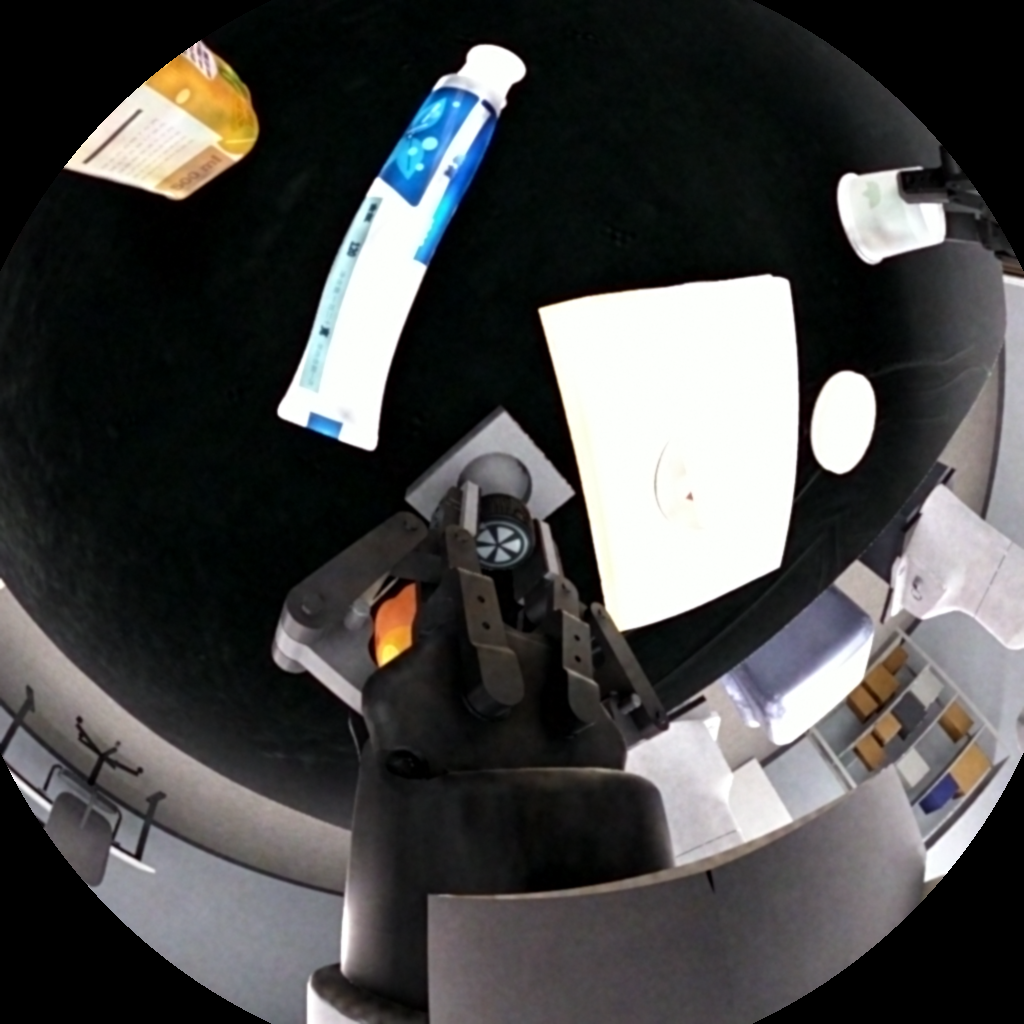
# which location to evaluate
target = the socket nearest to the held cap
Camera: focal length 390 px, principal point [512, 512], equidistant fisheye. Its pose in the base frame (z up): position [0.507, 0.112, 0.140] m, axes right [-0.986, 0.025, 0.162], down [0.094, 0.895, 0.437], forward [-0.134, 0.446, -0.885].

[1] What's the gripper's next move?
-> Swing the held cap's tail end 8.9° to the right and 6.9° nearer to the camera, pivoting on its leading end. Shift the held cap 3.2 mm to the right and 9.6 mm nearer to the camera. Then push it straight in.
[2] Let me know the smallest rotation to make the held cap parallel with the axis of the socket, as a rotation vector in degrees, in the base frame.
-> [9, -7, 0]
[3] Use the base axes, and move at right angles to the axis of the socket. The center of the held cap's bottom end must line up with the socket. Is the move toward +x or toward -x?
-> -x
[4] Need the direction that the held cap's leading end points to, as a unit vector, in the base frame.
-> [-0.12, -0.15, -0.98]
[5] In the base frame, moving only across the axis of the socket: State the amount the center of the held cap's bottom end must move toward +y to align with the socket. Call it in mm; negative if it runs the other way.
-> -10.0
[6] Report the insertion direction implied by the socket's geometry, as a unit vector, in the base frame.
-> [0.00, 0.00, -1.00]
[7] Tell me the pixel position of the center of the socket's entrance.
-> [494, 488]
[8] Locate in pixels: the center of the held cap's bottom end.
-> [497, 522]
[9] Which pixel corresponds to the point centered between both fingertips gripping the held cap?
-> [496, 524]
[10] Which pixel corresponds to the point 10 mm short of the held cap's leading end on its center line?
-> [497, 535]
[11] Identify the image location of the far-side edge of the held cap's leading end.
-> [506, 547]
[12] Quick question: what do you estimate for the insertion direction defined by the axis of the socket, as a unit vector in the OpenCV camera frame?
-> [-0.16, -0.44, 0.88]
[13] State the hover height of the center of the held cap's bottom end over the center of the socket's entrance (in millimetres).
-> 15.2 mm
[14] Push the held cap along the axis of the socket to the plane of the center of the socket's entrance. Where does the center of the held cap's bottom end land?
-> [493, 507]
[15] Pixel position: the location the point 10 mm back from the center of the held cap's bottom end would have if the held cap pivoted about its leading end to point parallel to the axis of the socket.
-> [500, 532]
